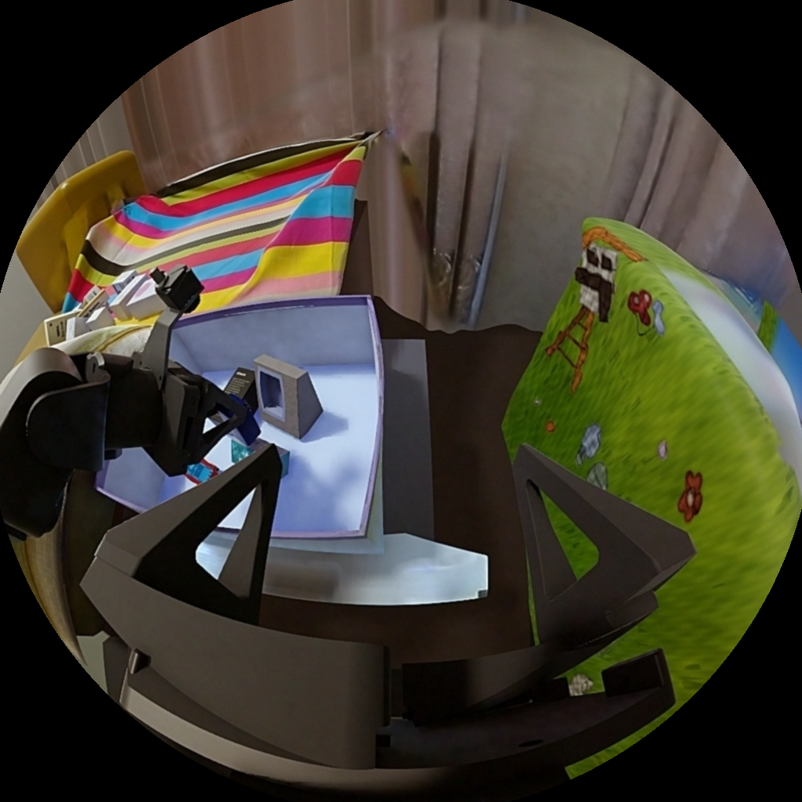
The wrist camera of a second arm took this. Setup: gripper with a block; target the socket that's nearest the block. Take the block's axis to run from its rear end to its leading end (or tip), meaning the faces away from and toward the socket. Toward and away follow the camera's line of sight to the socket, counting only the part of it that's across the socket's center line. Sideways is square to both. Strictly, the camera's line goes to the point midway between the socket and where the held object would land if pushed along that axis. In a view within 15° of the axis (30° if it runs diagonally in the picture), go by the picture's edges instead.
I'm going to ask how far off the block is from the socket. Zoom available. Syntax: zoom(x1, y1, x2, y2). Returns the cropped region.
zoom(200, 370, 310, 480)
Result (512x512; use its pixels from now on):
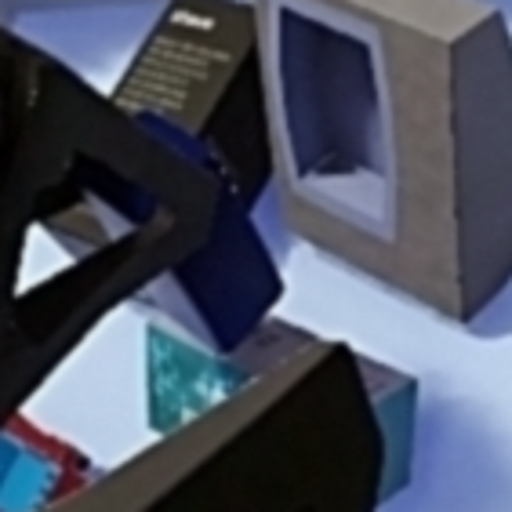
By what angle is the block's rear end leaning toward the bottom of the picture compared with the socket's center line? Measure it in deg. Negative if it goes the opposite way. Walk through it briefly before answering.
Leading end at (218, 199)
10 mm back along its center line: (189, 230)
If it were straight, that would be at (188, 222)
The difference has a component of 6.5 px toward the bottom of the picture
At about 4.45 px/mm, that's 6.5 / 4.45 = 1.5 mm
Its rear end leans asin(1.5 / 10) = 9° that way, so its leading end points toward the top of the picture
So: 9
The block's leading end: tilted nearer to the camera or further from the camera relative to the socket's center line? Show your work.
If it were straight, the block would be seen about 61° from end-on
It's seen about 75° from end-on
Its rear end leans 75 - 61 = 14° further from the camera, so its leading end points nearer to the camera
So: Nearer
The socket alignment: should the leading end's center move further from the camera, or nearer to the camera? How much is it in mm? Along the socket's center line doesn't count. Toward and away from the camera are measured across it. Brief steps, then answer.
Leading end at (218, 199), socket at (330, 116)
Gap along the axis ≈ 41.9 mm
Pushed straight in, it lands at (337, 112)
Its miss has a component of 7.7 px nearer to the camera
Scale that way ≈ 2.27 px/mm
Offset = 7.7 / 2.27 = 3.4 mm
So: Further, 3.4 mm
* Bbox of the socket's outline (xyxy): [273, 1, 389, 226]
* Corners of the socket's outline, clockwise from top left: (273, 1), (376, 47), (389, 226), (292, 176)
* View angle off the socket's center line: 55 degrees
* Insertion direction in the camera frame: [0.36, -0.49, 0.80]
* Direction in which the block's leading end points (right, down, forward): [0.46, -0.66, 0.60]
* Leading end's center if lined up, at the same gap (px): (213, 203)
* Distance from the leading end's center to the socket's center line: 3.4 mm
